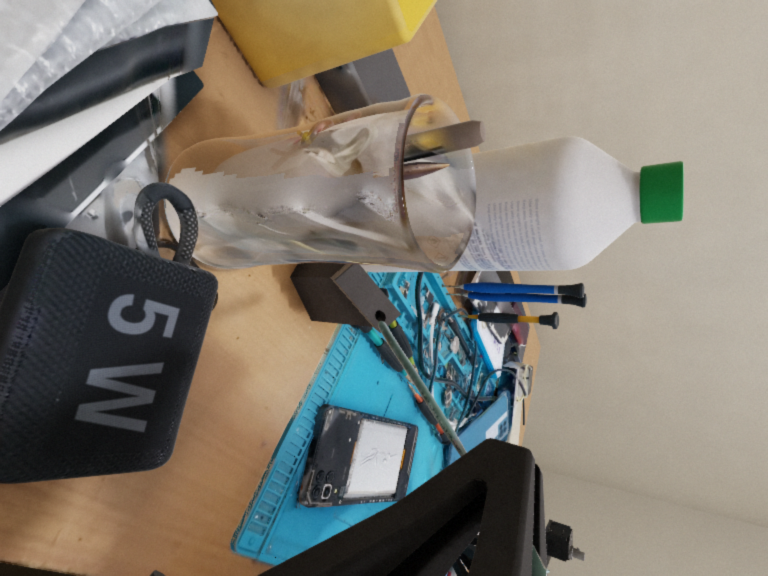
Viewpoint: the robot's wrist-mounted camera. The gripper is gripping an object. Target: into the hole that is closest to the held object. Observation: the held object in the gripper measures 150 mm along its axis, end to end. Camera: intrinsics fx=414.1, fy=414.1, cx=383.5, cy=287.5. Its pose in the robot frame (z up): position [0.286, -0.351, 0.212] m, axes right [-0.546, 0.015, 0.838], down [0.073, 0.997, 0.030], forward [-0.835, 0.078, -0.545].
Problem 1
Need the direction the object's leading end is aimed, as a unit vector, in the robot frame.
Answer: [-0.65, -0.25, -0.72]

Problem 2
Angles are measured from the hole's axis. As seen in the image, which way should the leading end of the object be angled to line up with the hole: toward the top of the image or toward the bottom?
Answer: bottom

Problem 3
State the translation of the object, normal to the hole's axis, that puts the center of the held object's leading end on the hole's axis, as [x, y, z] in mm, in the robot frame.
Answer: [-4.5, 0.3, 4.3]

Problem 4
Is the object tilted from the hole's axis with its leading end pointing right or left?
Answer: left

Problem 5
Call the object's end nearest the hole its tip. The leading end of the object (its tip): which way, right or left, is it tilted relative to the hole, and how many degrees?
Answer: Left, 1.5°

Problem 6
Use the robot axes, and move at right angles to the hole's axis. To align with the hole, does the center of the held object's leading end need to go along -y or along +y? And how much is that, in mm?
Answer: +y, 0.3 mm

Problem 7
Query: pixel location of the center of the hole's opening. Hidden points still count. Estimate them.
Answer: (380, 316)

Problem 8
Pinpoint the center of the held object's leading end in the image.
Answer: (381, 324)

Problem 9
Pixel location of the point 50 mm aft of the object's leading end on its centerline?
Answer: (409, 370)

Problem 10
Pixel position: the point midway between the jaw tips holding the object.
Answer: (515, 453)

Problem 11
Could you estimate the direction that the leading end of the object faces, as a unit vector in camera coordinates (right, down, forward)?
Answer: [-0.25, -0.32, 0.91]

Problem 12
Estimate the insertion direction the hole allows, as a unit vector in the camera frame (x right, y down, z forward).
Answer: [-0.23, -0.08, 0.97]

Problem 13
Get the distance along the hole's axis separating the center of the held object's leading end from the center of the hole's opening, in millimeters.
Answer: 29.0 mm

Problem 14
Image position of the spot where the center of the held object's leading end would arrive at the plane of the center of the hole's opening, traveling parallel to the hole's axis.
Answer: (370, 316)

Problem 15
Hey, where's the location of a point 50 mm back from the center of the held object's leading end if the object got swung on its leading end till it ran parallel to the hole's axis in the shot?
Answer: (407, 343)
